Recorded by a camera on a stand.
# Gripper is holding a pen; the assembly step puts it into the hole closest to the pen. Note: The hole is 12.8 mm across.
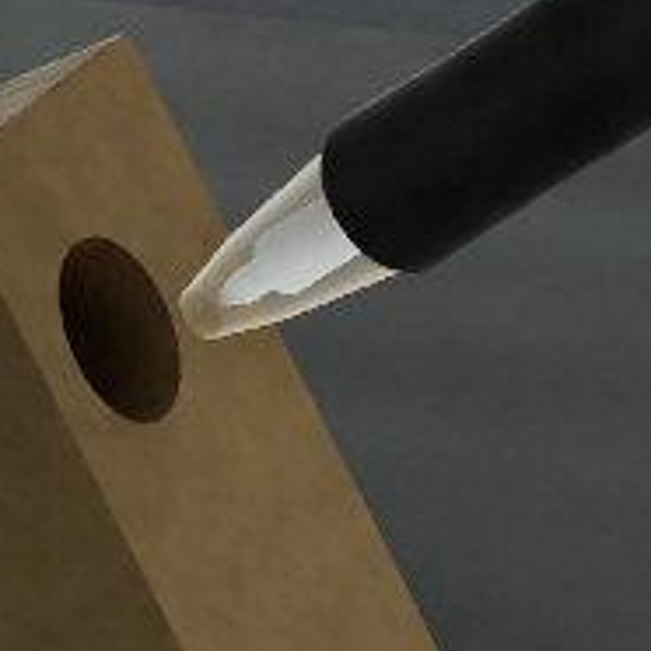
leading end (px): [200, 314]
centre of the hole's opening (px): [120, 329]
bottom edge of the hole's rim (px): [156, 422]
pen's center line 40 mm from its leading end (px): [628, 40]
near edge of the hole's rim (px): [70, 349]
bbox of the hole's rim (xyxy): [58, 235, 180, 424]
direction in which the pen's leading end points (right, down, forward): [-0.68, 0.42, 0.60]
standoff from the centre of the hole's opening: 3.1 mm
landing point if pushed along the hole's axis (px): [162, 329]
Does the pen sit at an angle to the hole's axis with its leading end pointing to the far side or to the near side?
far side
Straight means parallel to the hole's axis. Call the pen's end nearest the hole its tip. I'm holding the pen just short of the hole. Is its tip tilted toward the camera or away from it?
Away from the camera.
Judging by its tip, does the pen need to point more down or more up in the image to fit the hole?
up
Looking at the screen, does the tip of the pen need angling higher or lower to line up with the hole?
Higher
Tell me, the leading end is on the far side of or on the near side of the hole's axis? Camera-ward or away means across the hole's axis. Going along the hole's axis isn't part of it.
far side
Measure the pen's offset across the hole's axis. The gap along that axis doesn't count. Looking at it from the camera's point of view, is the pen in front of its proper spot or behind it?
behind
